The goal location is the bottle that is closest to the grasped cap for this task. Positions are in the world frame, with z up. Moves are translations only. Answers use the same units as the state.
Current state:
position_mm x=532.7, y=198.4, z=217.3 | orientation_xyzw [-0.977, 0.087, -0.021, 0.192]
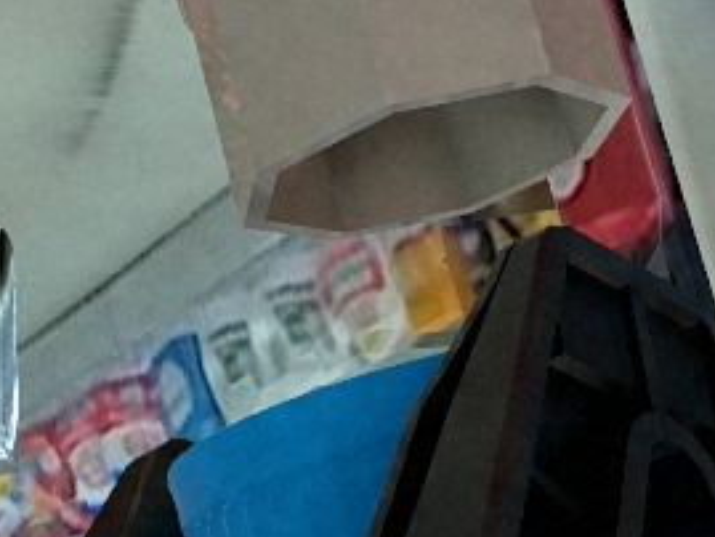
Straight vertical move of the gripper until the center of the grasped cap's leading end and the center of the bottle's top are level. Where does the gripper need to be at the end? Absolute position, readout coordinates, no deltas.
x=532.7, y=198.4, z=201.3
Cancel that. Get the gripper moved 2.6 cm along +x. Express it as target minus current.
x=26.0, y=0.0, z=0.0
